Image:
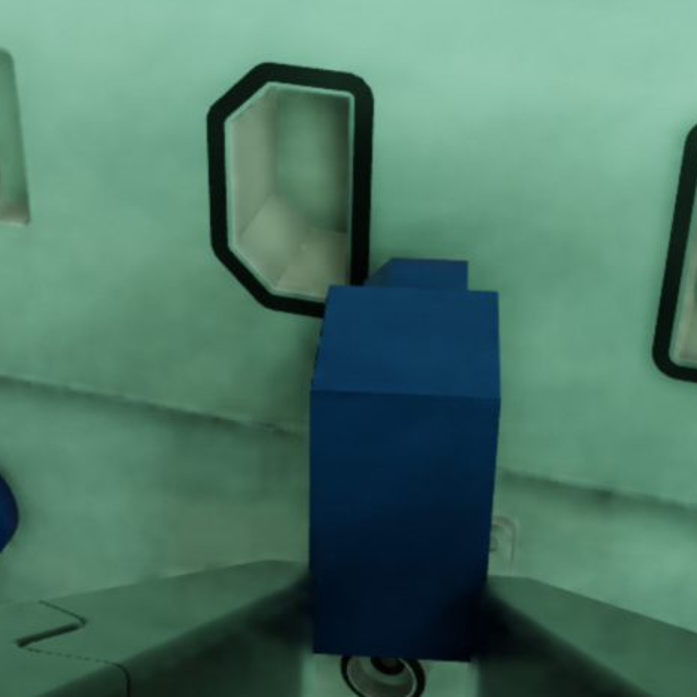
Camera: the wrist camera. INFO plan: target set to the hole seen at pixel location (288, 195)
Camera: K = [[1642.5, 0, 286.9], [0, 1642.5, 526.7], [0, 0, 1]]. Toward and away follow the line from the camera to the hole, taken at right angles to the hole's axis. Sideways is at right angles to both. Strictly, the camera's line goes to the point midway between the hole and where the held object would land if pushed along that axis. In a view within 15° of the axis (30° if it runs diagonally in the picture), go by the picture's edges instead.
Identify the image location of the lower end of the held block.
(412, 354)

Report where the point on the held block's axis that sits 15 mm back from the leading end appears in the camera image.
(405, 448)

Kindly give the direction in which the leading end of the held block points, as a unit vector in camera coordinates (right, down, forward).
[0.10, -0.54, 0.83]

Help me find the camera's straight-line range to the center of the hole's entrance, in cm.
14.1 cm

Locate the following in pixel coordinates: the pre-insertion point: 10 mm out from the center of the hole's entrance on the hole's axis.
(248, 250)

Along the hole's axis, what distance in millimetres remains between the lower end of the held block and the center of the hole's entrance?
10 mm

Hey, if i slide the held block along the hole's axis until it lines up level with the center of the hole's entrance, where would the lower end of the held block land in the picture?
(442, 295)

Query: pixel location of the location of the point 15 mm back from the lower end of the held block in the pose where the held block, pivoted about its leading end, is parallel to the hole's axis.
(359, 459)

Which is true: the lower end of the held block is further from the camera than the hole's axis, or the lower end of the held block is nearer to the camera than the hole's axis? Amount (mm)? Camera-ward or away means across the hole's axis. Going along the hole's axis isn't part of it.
0 mm

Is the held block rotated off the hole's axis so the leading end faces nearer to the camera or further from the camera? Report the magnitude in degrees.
11° further

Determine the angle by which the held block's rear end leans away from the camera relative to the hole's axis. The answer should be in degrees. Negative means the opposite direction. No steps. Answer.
-11

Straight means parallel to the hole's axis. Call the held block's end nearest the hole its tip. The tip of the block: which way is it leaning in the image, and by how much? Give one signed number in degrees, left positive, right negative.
9°

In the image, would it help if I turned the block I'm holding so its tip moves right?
Yes
